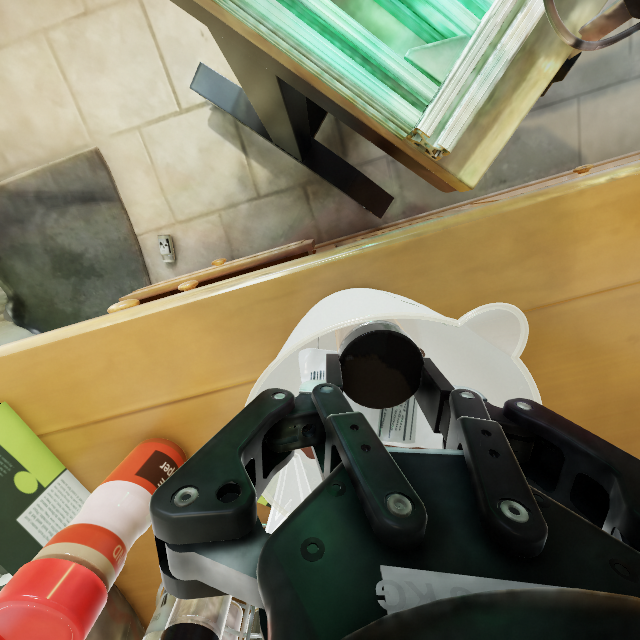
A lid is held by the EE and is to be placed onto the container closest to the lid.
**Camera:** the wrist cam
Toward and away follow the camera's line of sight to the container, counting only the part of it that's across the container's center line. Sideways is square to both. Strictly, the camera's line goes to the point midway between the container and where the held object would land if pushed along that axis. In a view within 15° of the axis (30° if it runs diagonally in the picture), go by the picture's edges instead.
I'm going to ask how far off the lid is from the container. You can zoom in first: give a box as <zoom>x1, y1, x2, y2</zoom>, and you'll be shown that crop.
<zoom>290, 270, 440, 420</zoom>
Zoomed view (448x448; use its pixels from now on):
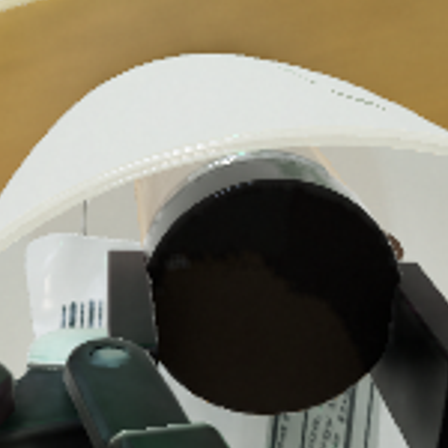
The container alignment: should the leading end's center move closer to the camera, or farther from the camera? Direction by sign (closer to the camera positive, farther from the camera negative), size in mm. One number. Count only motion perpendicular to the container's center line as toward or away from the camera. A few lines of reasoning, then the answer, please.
Leading end at [260, 273], container at [258, 261]
Gap along the axis ≈ 4.0 mm
Pushed straight on, it lands at [256, 264]
Its miss has a component of 2.2 px farther from the camera
Scale that way ≈ 4.85 px/mm
Offset = 2.2 / 4.85 = 0.5 mm
So: 0.5
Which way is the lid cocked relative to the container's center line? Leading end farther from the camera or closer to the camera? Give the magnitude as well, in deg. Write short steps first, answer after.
If it were straight, the lid would be seen about 27° from end-on
It's seen about 26° from end-on
Its rear end leans 27 - 26 = 1° closer to the camera, so its leading end points farther from the camera
So: Farther, 1 deg
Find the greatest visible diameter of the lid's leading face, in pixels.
245 px
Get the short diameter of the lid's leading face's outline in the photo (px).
221 px
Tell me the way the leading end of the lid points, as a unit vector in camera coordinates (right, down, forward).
[0.02, -0.28, 0.96]
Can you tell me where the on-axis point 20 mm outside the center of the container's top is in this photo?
[278, 311]
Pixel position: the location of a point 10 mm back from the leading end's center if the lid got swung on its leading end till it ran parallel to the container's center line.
[270, 298]
